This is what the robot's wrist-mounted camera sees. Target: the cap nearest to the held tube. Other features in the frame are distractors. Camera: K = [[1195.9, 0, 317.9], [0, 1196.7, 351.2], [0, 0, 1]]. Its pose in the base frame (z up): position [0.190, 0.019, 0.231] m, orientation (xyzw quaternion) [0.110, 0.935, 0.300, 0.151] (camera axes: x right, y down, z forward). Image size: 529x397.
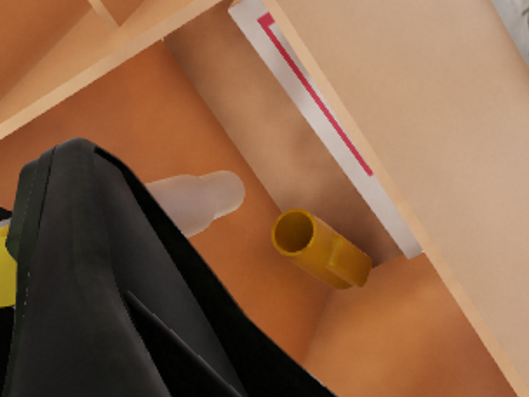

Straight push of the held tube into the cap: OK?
No. Swing the held tube's rear end 11° left and 23° up in the image, pivoting on its leading end. Shift the held tube 3.2 mm right and 0.9 mm down in the image. Then push it straight in.
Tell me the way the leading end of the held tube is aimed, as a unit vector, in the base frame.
[0.17, 0.39, -0.91]
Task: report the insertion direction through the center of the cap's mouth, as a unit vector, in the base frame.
[0.00, 0.73, -0.68]
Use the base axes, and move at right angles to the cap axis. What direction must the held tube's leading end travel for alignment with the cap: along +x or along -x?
-x
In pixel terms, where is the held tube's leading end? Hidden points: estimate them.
(224, 191)
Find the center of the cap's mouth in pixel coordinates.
(293, 232)
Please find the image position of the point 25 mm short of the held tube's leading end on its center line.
(188, 204)
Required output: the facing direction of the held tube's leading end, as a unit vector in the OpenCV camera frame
[0.15, -0.21, 0.97]
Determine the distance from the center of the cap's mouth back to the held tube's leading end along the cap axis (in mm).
25.1
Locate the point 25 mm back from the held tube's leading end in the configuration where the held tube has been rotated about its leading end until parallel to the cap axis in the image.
(156, 144)
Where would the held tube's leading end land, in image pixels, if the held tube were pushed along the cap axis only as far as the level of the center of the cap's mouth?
(279, 229)
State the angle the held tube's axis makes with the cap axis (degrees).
26
